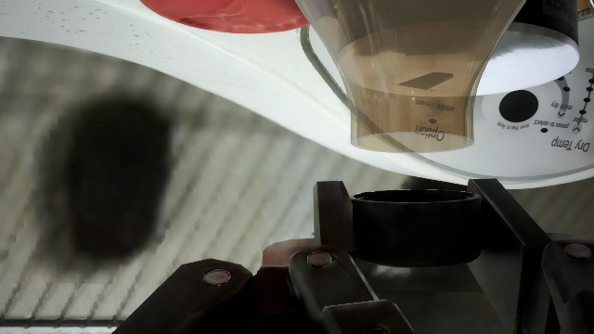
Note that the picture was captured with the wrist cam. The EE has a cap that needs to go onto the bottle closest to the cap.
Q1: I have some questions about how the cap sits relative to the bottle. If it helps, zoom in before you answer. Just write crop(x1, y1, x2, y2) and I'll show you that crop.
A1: crop(300, 80, 530, 310)
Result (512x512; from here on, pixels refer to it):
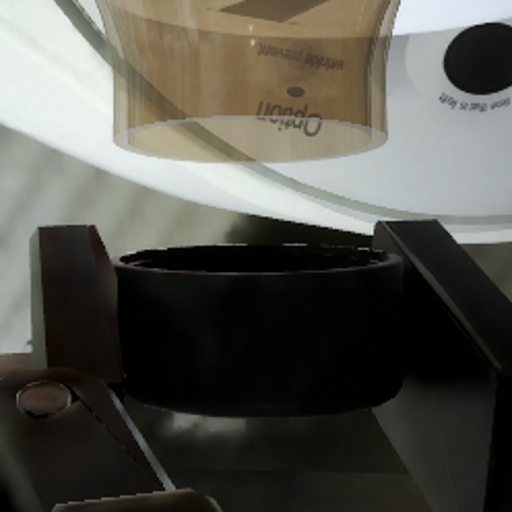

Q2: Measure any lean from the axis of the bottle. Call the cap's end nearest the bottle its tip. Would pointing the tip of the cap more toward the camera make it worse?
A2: Yes

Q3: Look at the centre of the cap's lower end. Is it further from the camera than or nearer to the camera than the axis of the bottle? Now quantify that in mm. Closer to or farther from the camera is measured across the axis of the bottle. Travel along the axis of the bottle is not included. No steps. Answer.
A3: further, 10.9 mm

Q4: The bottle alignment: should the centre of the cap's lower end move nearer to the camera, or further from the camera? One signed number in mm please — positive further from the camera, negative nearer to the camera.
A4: -10.9

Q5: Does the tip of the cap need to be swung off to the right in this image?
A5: Yes.

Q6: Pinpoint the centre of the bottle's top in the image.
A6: (248, 142)

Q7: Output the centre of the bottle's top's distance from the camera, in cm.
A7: 15.0 cm

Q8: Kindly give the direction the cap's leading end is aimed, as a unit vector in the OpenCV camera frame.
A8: [-0.03, -1.00, -0.06]

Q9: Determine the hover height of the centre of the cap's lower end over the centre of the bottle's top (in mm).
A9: 10.0 mm

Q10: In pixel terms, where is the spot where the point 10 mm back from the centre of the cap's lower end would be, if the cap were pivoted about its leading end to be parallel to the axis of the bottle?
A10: (251, 355)

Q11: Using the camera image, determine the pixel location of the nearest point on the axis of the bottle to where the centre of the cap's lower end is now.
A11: (247, 245)

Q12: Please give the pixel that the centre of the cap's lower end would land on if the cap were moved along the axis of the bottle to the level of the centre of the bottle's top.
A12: (253, 161)
